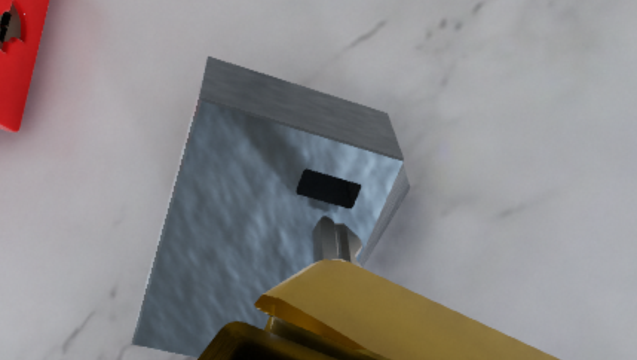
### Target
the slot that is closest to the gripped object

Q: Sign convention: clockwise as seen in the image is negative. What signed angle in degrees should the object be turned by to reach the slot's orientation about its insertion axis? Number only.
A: 7
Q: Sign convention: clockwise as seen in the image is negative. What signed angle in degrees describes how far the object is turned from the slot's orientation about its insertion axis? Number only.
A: -7
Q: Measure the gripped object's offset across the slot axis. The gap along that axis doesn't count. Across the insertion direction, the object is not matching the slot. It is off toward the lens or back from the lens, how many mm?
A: Back from the lens, 3.6 mm.
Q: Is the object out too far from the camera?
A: Yes
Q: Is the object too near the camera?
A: No
